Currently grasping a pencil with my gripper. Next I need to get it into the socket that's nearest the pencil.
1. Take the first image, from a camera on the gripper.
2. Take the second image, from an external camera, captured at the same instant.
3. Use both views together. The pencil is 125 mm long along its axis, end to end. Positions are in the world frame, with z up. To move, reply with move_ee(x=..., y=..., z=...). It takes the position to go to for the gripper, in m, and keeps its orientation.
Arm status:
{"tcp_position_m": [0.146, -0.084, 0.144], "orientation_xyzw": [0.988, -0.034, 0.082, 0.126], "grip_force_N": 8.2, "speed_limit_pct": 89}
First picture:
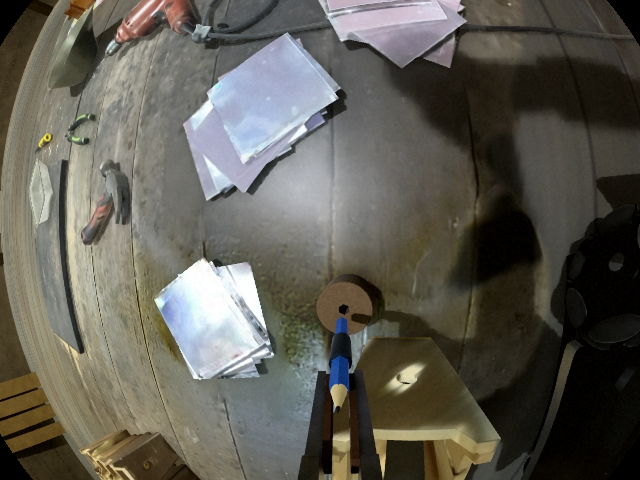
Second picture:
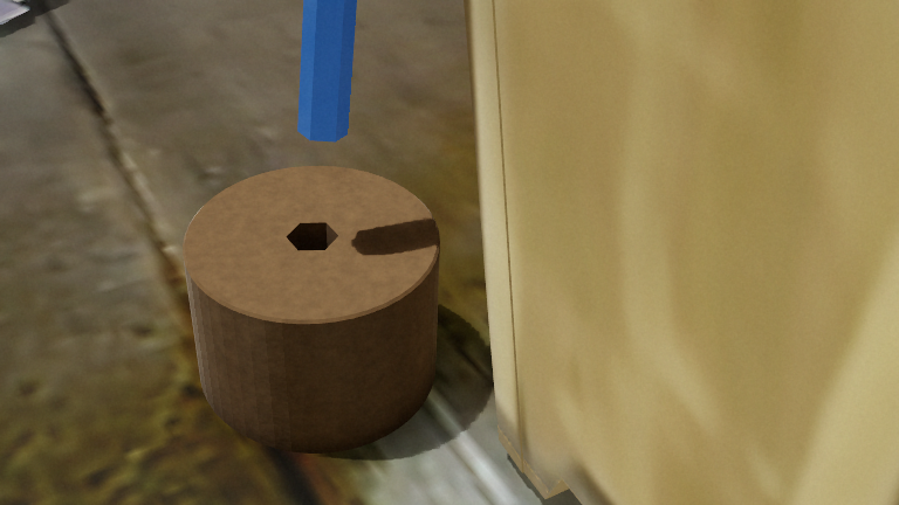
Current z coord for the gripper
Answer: 0.144

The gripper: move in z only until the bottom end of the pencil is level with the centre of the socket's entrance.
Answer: move_ee(x=0.146, y=-0.084, z=0.119)
